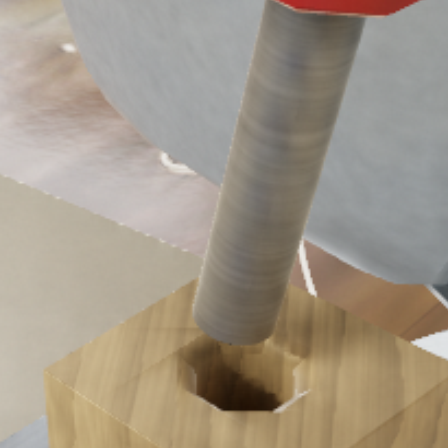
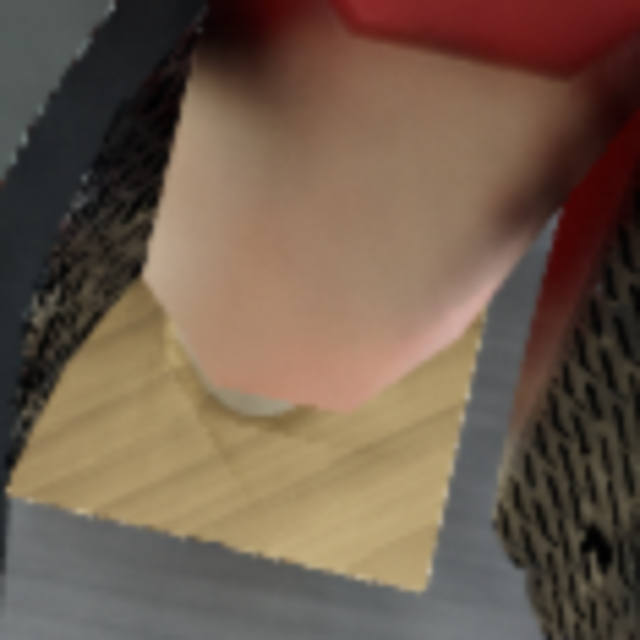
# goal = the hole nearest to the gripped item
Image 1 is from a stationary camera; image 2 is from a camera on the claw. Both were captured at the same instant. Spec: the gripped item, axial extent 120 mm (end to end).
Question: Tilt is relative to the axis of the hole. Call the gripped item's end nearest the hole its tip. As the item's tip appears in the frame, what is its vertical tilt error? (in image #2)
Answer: Tip tilted down
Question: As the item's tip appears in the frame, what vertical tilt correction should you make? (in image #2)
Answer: Tip tilted up
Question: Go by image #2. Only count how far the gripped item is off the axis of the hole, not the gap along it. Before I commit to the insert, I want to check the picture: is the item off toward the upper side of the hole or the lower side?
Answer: It's off toward the lower side in the picture.
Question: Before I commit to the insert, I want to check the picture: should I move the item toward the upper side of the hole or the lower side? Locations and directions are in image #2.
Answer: Move it toward the upper side in the picture.
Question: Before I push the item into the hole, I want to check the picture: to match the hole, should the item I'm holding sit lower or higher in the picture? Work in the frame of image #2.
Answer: higher
